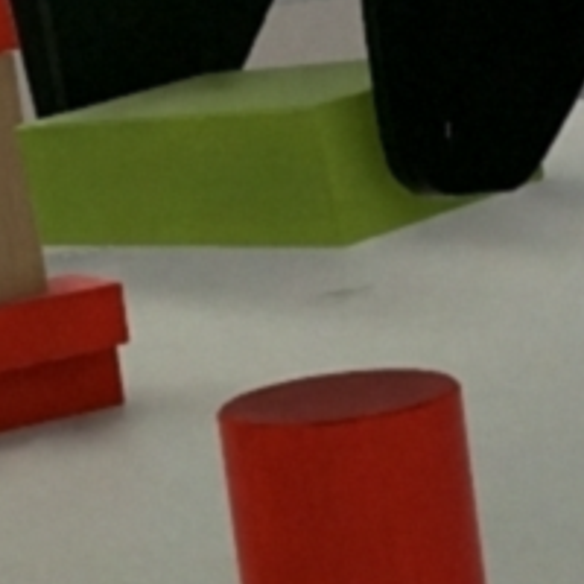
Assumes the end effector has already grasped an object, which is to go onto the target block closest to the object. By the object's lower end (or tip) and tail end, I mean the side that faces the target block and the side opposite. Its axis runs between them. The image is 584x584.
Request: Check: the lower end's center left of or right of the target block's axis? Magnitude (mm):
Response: left, 3.3 mm
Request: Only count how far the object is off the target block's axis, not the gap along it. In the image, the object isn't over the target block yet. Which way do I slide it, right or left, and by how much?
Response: Right, 3.3 mm
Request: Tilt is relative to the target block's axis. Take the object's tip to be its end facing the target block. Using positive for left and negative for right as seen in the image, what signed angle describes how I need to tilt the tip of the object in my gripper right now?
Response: 4°
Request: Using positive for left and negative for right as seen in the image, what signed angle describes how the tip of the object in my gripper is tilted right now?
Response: -4°
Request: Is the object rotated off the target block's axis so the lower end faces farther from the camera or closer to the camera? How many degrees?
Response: farther, 1°
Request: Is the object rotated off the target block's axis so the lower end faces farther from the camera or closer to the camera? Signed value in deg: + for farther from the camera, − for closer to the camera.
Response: 1
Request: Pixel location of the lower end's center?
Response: (279, 215)
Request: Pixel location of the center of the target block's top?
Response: (337, 394)
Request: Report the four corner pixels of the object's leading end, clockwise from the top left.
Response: (39, 247), (227, 188), (547, 179), (344, 248)
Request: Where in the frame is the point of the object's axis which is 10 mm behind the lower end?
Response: (259, 117)
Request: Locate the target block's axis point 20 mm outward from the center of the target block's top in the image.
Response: (311, 197)
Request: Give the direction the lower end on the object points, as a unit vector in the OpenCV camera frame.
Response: [0.21, 0.97, 0.13]
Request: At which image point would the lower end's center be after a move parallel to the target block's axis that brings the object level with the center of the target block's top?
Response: (304, 396)
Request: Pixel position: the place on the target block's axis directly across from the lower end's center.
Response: (313, 212)
